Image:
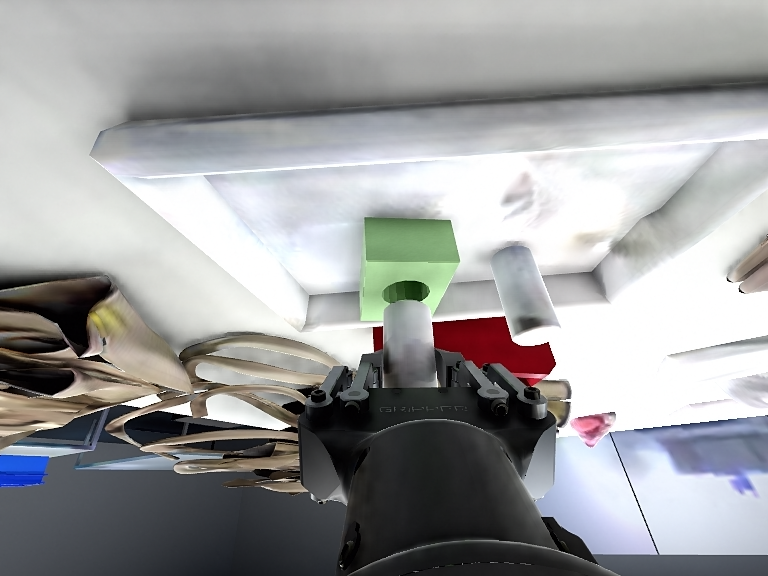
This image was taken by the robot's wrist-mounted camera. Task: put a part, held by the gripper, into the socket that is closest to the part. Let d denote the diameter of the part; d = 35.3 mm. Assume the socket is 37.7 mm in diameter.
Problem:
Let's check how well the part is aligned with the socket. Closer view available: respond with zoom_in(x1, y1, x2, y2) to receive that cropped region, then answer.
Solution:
zoom_in(320, 240, 480, 400)
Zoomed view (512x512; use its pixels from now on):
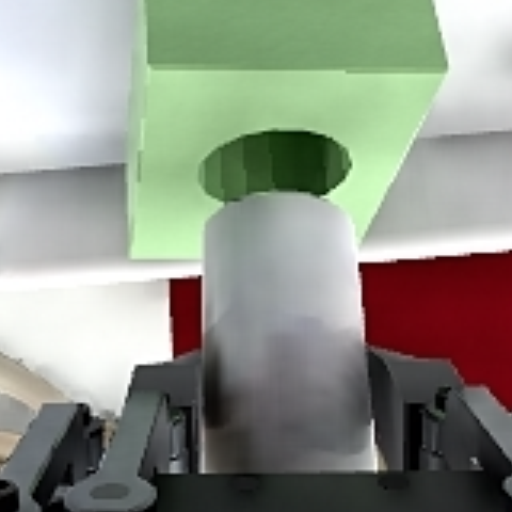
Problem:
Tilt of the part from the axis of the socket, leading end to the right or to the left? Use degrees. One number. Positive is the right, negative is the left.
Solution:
3.2
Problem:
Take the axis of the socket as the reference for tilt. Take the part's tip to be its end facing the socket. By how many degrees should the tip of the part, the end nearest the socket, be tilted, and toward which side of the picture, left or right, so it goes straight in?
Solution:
3.2° to the left
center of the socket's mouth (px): [274, 171]
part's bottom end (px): [277, 223]
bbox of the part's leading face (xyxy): [205, 187, 350, 255]
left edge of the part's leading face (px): [205, 227]
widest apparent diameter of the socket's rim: 156 px
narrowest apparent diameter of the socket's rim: 79 px
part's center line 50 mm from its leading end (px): [287, 433]
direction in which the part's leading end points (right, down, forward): [-0.01, -0.85, 0.53]
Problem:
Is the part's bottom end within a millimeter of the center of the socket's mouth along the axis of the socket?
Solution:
no
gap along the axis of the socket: 15.3 mm
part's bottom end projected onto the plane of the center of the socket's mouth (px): [271, 168]
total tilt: 3.2 deg
